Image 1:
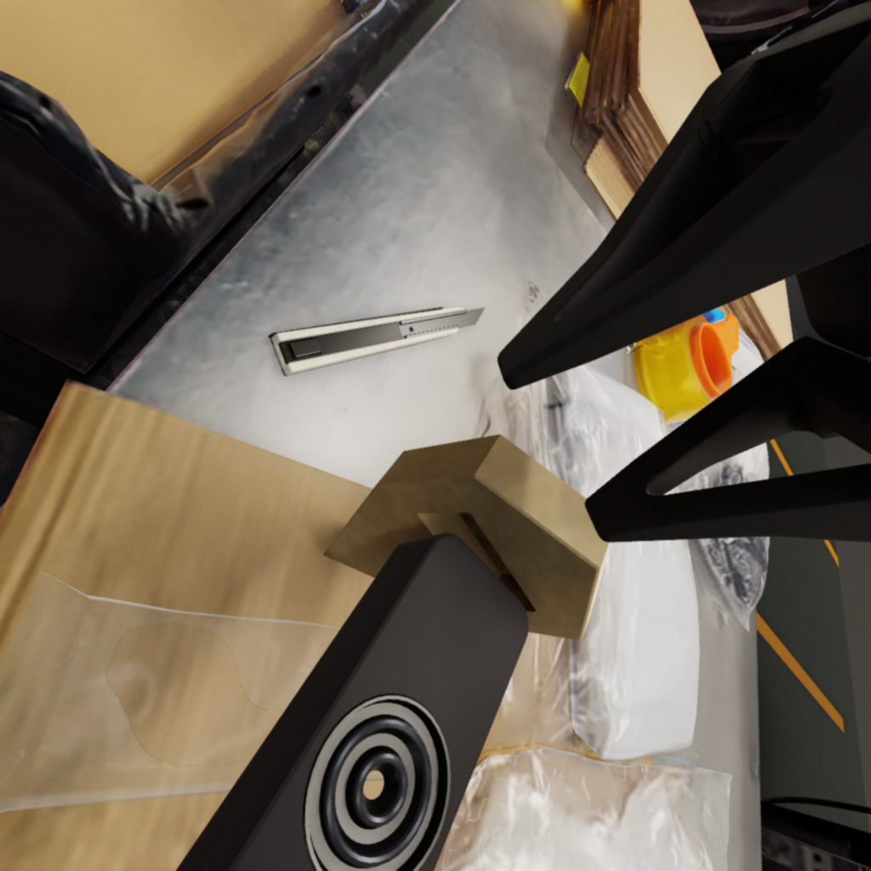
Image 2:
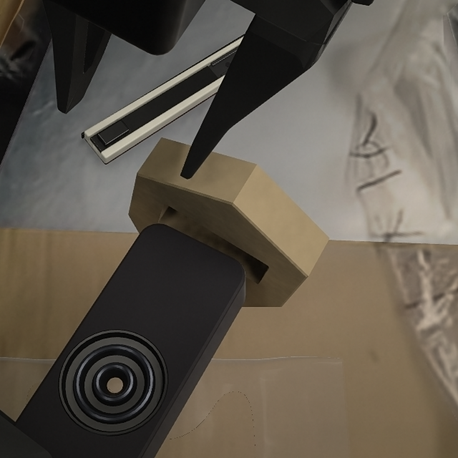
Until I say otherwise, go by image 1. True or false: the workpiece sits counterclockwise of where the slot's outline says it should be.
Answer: True.

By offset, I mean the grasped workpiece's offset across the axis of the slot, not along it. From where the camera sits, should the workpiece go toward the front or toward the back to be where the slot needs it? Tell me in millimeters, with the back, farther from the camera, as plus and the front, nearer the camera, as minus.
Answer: +2.3 mm

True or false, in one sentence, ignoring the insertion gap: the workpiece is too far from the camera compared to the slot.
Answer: False, it is not too far from the camera.

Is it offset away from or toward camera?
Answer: Toward
